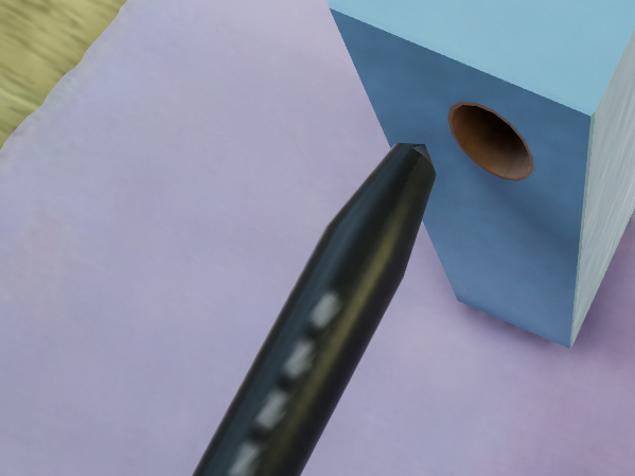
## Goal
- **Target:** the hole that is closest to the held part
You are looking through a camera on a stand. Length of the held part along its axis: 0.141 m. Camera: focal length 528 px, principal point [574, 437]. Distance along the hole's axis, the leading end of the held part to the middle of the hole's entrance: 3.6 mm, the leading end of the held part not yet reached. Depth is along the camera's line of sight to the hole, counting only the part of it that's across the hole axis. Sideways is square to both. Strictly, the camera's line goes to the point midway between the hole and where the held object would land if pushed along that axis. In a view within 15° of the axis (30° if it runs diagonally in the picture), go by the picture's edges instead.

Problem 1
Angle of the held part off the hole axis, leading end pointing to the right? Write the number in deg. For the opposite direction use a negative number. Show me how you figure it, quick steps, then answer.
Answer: Leading end at [424, 143]
30 mm back along its center line: [319, 340]
If it were straight, that would be at [319, 339]
The difference has a component of 0.6 px to the left
At about 8.81 px/mm, that's 0.6 / 8.81 = 0.1 mm
Its back end leans asin(0.1 / 30) = 0° that way
So: 0
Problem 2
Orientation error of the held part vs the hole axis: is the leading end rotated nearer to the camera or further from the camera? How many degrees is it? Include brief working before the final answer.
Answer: If it were straight, the held part would be seen about 62° from end-on
It's seen about 66° from end-on
Its back end leans 66 - 62 = 4° further from the camera, so its leading end points nearer to the camera
So: 4° nearer
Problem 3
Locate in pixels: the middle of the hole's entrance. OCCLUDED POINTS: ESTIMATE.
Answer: [491, 144]
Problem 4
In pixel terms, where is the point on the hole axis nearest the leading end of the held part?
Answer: [479, 166]
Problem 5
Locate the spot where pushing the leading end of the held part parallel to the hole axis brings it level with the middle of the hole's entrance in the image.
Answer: [436, 121]
